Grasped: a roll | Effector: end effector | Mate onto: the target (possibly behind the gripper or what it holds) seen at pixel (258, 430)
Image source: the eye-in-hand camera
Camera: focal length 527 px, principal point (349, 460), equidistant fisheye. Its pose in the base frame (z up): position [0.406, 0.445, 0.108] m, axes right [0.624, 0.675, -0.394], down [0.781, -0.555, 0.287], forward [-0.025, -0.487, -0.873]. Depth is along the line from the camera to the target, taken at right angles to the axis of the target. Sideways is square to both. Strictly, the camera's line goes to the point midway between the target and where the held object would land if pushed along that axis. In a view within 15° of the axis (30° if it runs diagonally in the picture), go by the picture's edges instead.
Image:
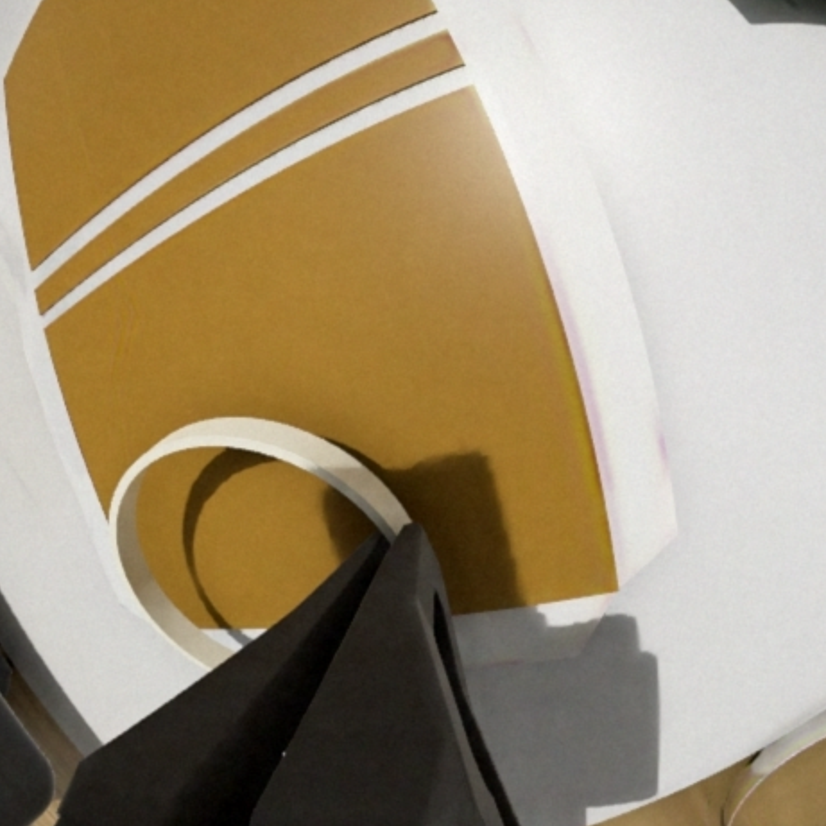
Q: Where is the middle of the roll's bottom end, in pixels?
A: (265, 568)
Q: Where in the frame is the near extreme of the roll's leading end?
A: (394, 496)
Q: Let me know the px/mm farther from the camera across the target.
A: 3.2
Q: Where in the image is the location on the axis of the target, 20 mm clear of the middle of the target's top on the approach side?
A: (211, 451)
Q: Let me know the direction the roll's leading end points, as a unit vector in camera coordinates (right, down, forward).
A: [0.24, -0.45, 0.86]
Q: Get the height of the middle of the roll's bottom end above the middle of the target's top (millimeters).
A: 13.5 mm
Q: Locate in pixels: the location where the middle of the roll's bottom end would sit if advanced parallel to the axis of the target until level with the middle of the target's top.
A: (291, 546)
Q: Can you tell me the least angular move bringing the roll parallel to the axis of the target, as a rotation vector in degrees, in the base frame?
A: [0, -13, 0]
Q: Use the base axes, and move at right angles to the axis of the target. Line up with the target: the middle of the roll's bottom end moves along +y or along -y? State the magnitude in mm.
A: +y, 15.2 mm
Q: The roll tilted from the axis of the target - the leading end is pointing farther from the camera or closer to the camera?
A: Farther
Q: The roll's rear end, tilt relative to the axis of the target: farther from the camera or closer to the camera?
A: Closer
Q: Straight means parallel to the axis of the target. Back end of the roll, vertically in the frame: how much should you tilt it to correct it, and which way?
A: 13°, up
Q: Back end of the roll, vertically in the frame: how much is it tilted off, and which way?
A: 13°, down
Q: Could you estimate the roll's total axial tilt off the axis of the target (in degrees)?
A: 13°
